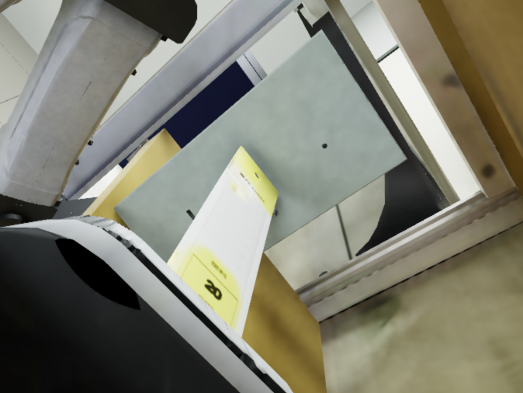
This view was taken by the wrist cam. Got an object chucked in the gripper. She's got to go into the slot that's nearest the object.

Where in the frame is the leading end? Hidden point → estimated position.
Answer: (259, 170)
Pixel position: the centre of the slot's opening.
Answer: (260, 192)
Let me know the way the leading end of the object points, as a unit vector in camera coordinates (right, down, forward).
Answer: [0.25, -0.50, 0.83]
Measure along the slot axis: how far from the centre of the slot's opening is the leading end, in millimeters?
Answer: 6.0 mm
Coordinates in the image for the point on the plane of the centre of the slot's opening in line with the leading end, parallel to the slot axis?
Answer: (260, 167)
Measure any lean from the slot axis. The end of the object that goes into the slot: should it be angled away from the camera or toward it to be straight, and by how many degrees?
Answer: Away from the camera, 4.1°
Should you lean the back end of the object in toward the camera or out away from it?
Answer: toward
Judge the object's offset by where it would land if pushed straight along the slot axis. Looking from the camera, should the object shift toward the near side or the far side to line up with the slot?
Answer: Far side
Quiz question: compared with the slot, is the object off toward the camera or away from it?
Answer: Toward it
